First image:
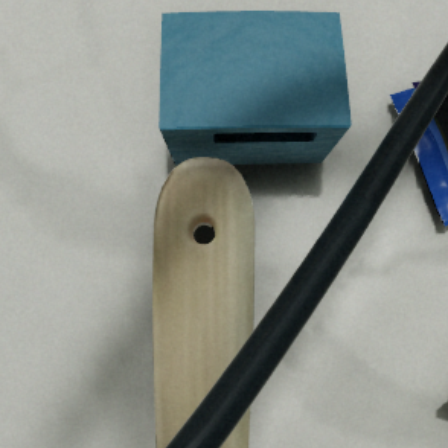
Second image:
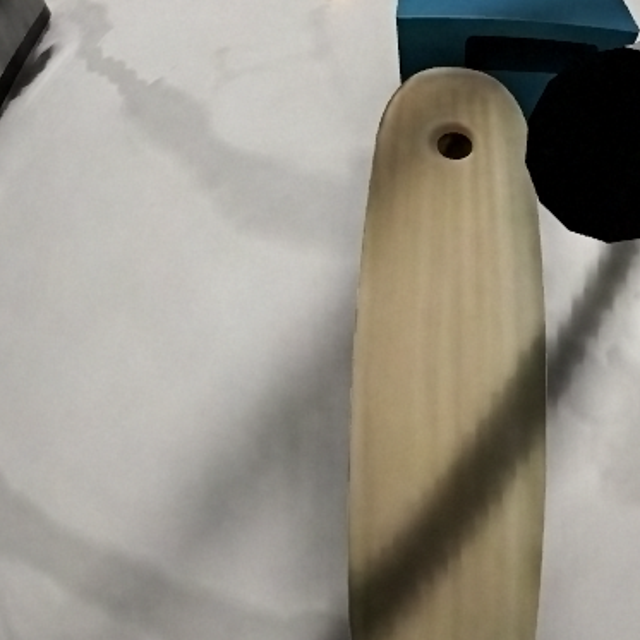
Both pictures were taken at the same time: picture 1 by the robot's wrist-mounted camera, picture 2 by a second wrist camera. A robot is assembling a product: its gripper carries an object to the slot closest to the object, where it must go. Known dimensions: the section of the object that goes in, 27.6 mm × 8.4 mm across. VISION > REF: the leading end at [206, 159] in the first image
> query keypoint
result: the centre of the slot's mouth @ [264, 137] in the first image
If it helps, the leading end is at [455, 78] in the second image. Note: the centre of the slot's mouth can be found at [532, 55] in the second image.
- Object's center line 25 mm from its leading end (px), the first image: [203, 248]
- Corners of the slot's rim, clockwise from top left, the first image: [212, 133], [318, 132], [312, 141], [213, 143]
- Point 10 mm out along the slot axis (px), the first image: [266, 172]
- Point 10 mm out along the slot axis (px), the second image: [539, 87]
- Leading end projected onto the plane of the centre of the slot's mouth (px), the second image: [454, 63]
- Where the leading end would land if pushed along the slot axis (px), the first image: [206, 141]
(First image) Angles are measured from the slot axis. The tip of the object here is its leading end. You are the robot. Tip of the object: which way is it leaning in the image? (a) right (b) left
a
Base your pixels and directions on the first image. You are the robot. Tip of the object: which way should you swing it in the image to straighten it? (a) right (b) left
b
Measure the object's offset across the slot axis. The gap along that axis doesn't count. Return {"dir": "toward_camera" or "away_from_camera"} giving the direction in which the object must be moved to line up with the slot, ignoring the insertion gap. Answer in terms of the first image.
{"dir": "toward_camera"}
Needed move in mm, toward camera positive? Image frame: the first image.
2.4 mm
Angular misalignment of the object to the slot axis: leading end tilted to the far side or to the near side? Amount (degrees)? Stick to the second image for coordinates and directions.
0°
